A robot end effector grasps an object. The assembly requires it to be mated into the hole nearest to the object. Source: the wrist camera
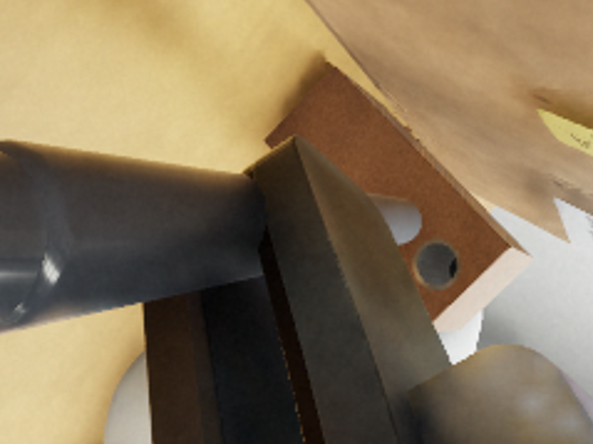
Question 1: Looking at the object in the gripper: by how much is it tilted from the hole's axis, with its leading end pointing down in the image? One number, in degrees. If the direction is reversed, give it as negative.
-5
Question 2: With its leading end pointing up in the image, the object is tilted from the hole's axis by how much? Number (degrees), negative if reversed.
5
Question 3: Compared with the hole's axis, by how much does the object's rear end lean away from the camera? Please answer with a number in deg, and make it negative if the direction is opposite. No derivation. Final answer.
-11
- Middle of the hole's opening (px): [436, 264]
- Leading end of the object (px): [400, 220]
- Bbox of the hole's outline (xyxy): [416, 243, 457, 285]
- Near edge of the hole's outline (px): [456, 270]
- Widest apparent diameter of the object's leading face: 45 px
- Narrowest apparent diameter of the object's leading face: 43 px
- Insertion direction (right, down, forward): [0.38, 0.23, 0.90]
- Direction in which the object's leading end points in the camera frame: [0.23, 0.10, 0.97]
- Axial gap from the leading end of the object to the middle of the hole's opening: 33 mm
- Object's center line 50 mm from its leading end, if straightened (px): [301, 182]
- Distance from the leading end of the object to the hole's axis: 8 mm
